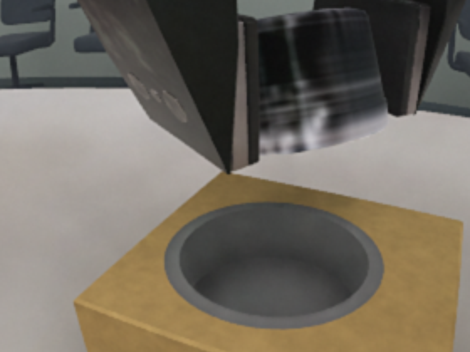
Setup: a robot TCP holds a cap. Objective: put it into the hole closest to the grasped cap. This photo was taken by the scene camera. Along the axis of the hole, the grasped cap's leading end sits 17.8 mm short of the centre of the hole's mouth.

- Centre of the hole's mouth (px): (274, 253)
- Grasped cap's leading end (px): (299, 135)
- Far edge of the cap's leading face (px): (301, 122)
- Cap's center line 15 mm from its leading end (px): (284, 51)
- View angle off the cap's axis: 81 degrees
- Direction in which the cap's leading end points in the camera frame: [0.18, 0.93, 0.33]
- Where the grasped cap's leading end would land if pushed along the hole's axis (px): (293, 222)
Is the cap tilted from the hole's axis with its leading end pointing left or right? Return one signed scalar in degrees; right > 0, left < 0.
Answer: +12
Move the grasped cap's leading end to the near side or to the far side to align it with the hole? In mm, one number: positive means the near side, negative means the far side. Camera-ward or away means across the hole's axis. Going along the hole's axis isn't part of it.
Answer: +11.3
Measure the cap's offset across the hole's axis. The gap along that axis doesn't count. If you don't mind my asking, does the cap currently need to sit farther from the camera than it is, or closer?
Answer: closer
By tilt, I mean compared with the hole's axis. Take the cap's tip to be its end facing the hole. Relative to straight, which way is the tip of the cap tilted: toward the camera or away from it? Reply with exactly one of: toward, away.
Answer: toward
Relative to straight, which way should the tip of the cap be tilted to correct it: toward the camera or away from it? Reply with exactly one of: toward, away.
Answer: away
